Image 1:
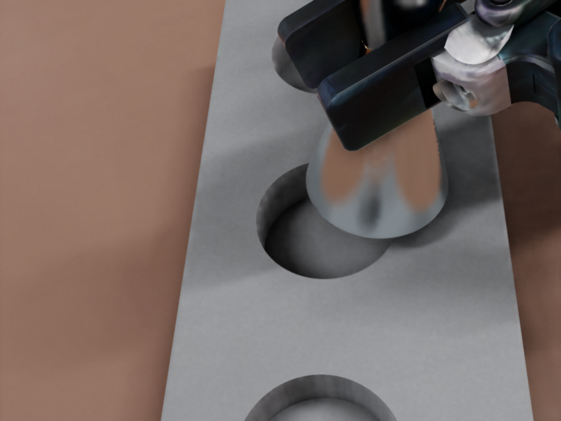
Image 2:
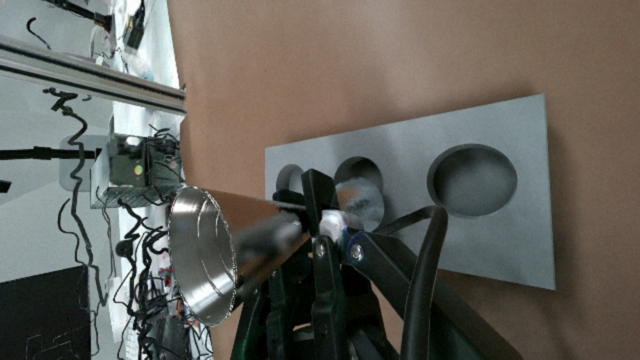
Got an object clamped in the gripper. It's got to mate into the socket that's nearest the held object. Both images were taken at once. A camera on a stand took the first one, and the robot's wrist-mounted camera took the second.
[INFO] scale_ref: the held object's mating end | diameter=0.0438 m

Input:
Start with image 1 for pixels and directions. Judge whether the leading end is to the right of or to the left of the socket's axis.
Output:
Right
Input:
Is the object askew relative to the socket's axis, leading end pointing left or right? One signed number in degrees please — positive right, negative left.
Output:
-5
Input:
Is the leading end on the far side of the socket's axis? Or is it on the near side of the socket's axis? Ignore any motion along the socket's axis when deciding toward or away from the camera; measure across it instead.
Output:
Far side
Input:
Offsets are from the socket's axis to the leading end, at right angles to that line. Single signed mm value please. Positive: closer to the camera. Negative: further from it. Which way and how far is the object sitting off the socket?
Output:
-4.8
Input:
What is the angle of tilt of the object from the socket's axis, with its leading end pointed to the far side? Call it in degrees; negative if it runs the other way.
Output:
-1
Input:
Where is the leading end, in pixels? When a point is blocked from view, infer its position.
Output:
(376, 180)
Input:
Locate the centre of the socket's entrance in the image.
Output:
(326, 216)
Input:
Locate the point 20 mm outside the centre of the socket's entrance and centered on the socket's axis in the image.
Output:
(321, 179)
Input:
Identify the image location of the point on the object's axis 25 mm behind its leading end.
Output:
(382, 125)
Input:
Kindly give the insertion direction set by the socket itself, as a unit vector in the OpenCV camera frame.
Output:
[0.12, 0.56, 0.82]
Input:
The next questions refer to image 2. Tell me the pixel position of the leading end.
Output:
(356, 205)
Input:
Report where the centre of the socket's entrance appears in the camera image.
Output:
(356, 184)
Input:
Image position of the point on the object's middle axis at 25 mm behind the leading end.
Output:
(338, 210)
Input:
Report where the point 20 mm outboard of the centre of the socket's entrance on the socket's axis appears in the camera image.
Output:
(342, 184)
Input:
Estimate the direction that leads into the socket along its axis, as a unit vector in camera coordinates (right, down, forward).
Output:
[0.62, 0.02, 0.78]
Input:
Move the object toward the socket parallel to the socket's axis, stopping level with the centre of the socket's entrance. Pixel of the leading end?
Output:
(363, 204)
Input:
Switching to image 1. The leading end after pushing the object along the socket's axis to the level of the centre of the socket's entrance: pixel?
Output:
(376, 200)
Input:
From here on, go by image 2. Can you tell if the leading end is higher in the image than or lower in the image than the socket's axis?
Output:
Lower
